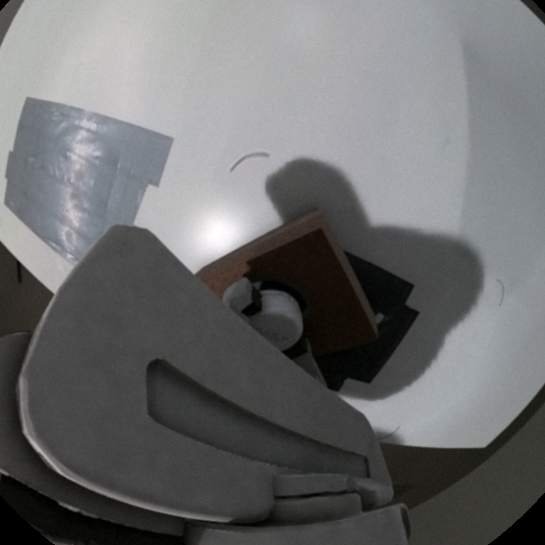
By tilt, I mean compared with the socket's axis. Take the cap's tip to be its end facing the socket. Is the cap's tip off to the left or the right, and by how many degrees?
The left, 16°
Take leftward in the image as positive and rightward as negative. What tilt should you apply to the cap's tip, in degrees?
-16°
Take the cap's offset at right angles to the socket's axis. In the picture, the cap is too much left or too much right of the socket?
Too much left
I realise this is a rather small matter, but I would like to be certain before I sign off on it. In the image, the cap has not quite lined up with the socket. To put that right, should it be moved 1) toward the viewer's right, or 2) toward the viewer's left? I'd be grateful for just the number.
1
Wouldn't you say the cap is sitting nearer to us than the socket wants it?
Yes
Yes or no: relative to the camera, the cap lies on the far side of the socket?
No
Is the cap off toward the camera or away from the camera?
toward the camera
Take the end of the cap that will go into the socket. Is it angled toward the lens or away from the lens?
Away from the lens
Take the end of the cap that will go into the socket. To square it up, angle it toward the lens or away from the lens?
Toward the lens
